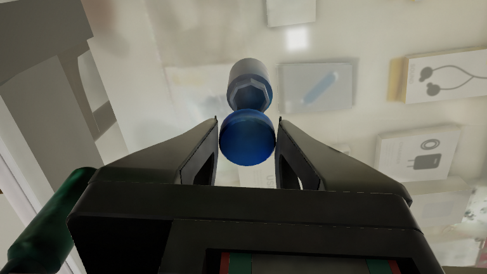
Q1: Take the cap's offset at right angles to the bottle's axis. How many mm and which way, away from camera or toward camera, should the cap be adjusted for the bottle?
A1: 7.7 mm toward the camera.
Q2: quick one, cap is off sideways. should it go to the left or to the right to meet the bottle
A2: to the right
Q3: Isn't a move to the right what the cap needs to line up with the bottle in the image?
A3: Yes
